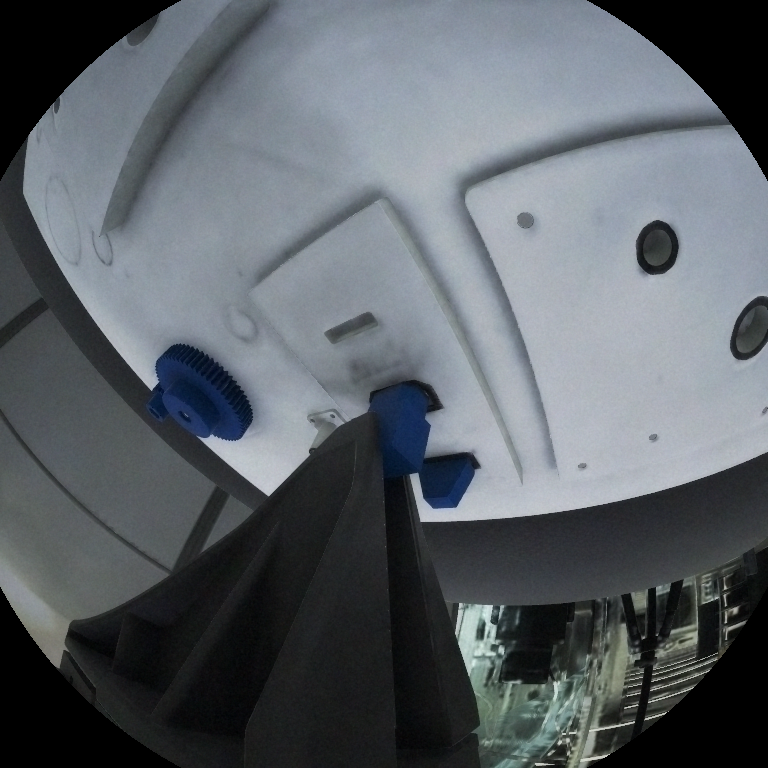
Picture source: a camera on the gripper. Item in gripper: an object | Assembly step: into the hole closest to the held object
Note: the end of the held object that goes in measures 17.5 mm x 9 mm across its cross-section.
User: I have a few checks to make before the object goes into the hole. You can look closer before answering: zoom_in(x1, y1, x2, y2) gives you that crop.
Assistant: zoom_in(330, 330, 480, 480)
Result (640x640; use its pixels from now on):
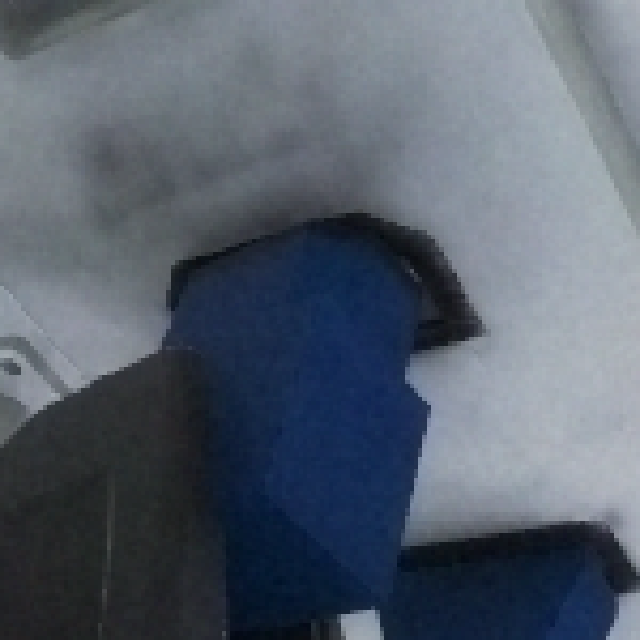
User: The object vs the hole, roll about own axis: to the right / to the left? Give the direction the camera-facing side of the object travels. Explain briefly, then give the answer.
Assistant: Across its leading end, its midline runs from (249, 245) to (326, 328)
Matched to the hole, that would run from (256, 243) to (319, 330)
So it's rolled about 8° to the left
So: Left
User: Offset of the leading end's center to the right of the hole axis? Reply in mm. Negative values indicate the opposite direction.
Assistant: -1.6
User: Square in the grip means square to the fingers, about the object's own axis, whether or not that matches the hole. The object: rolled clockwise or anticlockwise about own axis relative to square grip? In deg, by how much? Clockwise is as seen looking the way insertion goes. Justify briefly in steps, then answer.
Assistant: Across its leading end, its midline runs from (249, 245) to (326, 328)
Square in the fingers, that would run from (258, 242) to (317, 330)
So it's rolled about 10° anticlockwise
So: Anticlockwise, 10°
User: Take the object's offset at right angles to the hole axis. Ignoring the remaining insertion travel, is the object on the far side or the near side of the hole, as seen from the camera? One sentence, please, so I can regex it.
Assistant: It is on the near side.
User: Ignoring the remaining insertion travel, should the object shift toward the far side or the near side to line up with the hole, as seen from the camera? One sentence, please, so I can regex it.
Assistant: It should shift toward the far side.
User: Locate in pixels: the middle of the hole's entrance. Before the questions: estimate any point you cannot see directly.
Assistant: (307, 302)
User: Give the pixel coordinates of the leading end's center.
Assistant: (289, 287)
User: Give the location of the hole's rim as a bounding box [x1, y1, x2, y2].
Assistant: [198, 240, 439, 367]
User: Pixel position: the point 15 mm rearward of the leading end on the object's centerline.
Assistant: (234, 453)
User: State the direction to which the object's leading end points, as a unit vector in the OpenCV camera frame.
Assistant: [0.26, -0.67, 0.70]
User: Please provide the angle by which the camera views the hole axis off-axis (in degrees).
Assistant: 48°
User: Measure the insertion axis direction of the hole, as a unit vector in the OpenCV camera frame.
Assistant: [0.26, -0.67, 0.70]
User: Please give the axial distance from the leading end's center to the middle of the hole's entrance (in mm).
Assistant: 2.4 mm
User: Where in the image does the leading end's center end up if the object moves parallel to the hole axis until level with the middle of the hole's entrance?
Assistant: (296, 264)
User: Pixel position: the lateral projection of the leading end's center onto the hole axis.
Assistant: (299, 326)
